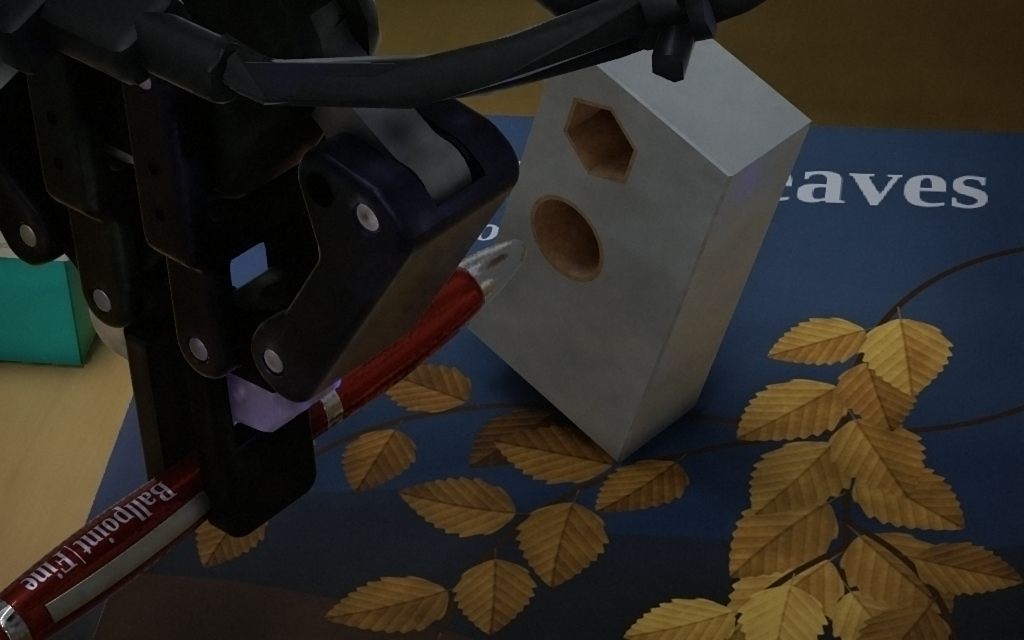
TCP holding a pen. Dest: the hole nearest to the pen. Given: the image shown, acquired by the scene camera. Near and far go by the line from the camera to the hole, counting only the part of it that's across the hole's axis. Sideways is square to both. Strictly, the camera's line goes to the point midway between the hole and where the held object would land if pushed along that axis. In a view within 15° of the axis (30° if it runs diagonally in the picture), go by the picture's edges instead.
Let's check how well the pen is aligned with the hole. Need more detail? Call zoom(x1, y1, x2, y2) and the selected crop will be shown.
zoom(360, 130, 620, 390)
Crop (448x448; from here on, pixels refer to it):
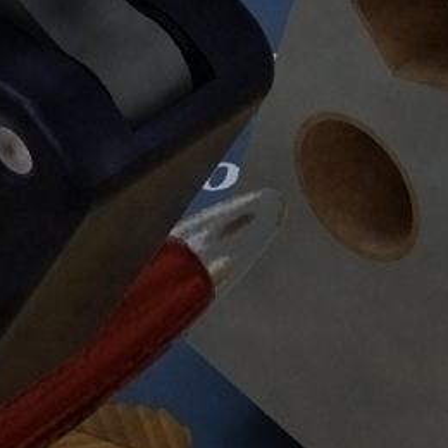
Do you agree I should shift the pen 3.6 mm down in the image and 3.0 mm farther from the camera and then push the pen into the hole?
No. Tilt the pen's tail end 2.2 degrees up in the image and 4.5 degrees closer to the camera, pivoting on its leading end. Then make that move, and guide it straight in.
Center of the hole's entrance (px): (356, 187)
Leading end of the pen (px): (277, 201)
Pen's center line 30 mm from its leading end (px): (85, 343)
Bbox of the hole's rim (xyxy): [300, 119, 412, 254]
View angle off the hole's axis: 53.6 degrees
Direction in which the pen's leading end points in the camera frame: [0.69, -0.52, 0.50]
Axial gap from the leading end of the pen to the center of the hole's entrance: 12.3 mm
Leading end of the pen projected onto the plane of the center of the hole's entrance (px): (351, 151)
